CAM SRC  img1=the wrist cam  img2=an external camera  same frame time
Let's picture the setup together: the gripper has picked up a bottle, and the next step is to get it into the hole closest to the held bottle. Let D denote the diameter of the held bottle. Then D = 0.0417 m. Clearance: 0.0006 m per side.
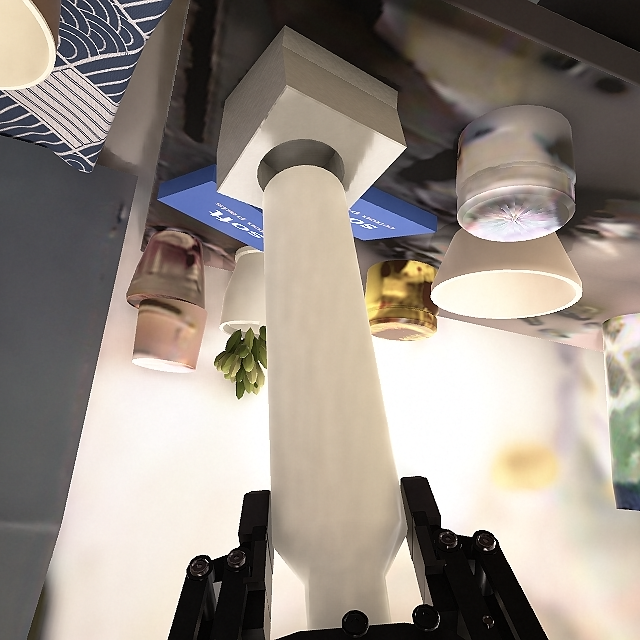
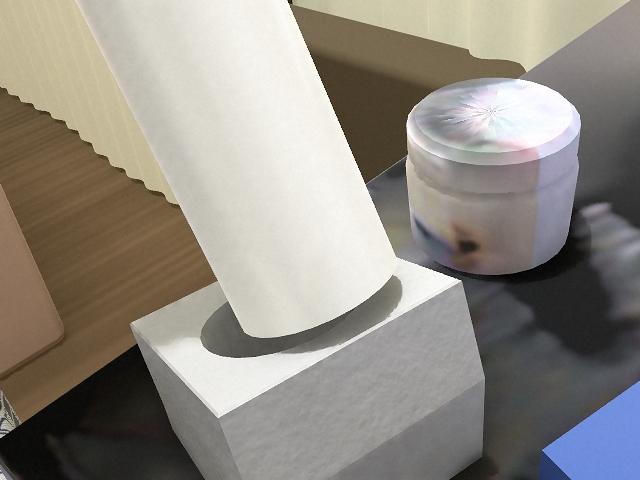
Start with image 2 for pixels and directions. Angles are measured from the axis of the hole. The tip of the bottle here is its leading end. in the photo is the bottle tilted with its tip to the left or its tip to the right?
right

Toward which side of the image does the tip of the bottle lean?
Right

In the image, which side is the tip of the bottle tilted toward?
Right

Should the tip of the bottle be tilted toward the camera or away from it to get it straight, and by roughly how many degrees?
Away from the camera, 4°

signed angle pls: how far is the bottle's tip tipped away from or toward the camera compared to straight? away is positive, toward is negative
-4°

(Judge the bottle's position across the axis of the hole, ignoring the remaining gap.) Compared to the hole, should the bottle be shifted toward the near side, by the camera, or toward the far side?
Toward the far side, 6.7 mm.

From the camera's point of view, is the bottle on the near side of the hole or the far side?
The near side.

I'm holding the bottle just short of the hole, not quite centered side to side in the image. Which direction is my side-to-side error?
Rightward.
